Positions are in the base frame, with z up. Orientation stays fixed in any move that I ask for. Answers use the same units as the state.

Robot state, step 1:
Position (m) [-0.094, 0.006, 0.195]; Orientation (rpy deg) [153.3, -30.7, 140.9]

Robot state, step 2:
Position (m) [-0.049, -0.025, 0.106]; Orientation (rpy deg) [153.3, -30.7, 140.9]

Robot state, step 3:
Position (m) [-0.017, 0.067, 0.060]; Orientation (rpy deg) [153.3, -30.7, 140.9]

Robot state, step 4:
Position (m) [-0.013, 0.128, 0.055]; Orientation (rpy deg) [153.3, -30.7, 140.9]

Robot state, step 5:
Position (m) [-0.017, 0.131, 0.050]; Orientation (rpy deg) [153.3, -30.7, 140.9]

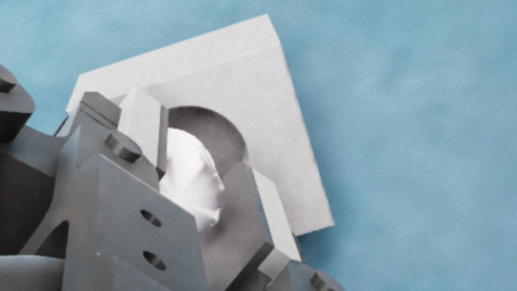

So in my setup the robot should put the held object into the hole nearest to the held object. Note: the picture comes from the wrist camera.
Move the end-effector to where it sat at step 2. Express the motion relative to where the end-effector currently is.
[-0.032, -0.156, 0.056]
